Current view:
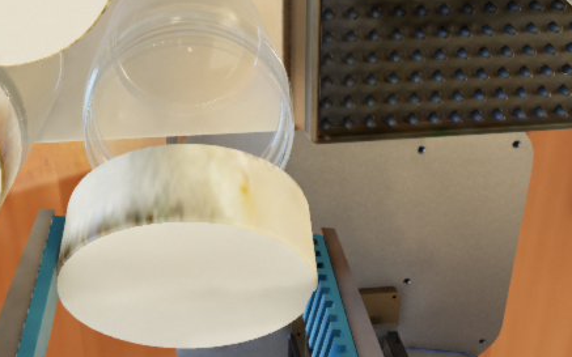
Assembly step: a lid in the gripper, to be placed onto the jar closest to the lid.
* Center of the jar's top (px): [189, 138]
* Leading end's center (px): [189, 221]
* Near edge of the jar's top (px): [186, 36]
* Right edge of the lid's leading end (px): [308, 220]
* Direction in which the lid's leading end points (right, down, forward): [-0.03, -0.73, 0.68]
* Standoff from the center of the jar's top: 13.8 mm
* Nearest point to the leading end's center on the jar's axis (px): [190, 162]

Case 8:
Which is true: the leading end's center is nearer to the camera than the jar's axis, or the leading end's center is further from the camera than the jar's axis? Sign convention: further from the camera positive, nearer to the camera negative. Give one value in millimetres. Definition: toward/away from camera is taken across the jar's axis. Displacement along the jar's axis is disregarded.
17.0

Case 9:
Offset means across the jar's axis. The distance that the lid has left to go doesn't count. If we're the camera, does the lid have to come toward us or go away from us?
toward us

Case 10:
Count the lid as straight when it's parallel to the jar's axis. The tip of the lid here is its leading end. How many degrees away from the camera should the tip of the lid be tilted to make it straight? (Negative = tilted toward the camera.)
24°

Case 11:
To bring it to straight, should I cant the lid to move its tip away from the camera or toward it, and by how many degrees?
Tip away from the camera, 24°

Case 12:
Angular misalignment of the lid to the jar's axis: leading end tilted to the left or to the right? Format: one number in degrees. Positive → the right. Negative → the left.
3
